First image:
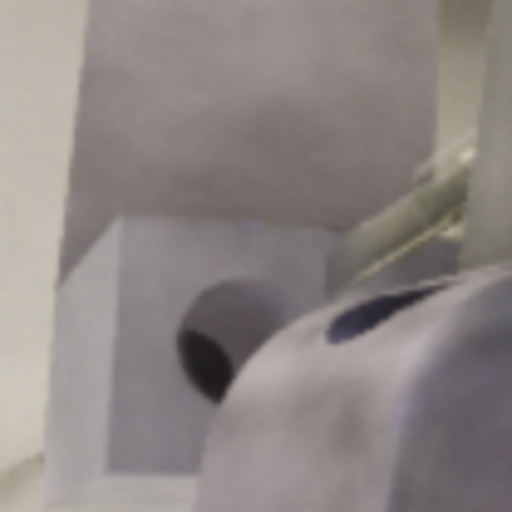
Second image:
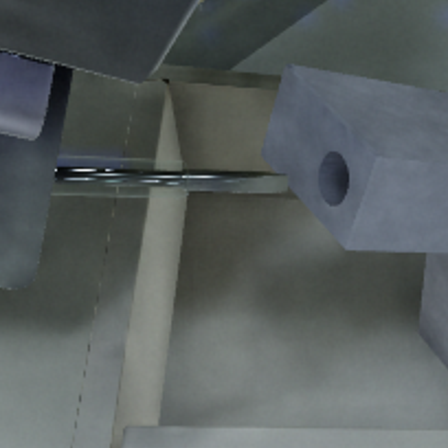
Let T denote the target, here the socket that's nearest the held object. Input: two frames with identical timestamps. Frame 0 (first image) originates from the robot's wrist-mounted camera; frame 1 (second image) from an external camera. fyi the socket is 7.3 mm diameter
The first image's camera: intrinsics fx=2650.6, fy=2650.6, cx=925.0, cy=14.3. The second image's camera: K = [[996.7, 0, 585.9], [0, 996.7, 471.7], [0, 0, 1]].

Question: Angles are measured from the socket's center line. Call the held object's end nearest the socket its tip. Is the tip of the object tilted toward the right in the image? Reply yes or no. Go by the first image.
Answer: no
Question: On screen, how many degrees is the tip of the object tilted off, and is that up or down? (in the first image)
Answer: 12°, down
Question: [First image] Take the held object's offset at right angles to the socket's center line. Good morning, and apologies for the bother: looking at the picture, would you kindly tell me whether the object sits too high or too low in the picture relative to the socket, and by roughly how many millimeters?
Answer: Too high, by 3.2 mm
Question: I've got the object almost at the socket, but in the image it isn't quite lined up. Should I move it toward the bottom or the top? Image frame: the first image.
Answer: bottom
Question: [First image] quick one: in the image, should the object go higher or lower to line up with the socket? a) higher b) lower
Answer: b
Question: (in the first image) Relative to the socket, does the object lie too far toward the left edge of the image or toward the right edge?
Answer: It lies too far toward the right edge.
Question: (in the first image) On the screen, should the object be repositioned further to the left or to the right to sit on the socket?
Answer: It should be repositioned further to the left.
